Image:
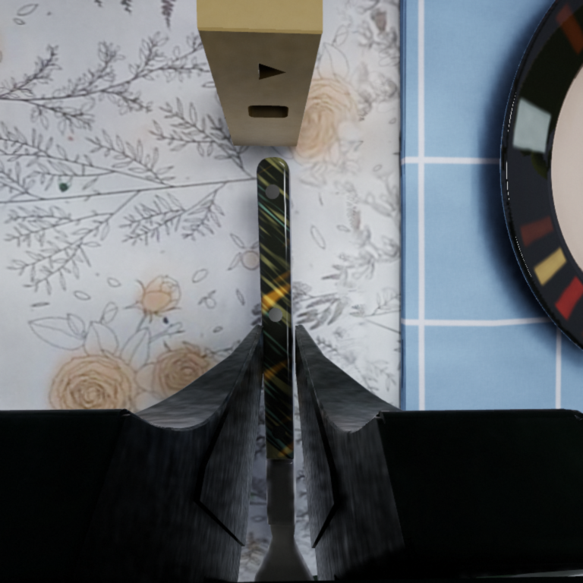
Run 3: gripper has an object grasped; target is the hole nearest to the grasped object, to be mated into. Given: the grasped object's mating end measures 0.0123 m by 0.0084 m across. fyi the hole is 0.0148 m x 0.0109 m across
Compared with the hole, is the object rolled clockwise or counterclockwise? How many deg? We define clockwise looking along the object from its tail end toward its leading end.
10 degrees counterclockwise
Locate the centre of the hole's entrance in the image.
(268, 111)
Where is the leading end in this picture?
(273, 159)
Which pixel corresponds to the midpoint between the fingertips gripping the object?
(277, 319)
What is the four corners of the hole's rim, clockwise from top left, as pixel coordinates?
(247, 105), (288, 105), (287, 117), (249, 117)
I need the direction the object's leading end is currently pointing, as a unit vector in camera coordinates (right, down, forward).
[-0.02, -1.00, -0.07]
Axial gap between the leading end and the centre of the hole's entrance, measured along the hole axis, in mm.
16.8 mm
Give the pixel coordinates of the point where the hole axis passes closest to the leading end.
(268, 157)
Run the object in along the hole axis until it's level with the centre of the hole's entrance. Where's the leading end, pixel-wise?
(272, 113)
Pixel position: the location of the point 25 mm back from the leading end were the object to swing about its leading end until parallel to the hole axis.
(274, 225)
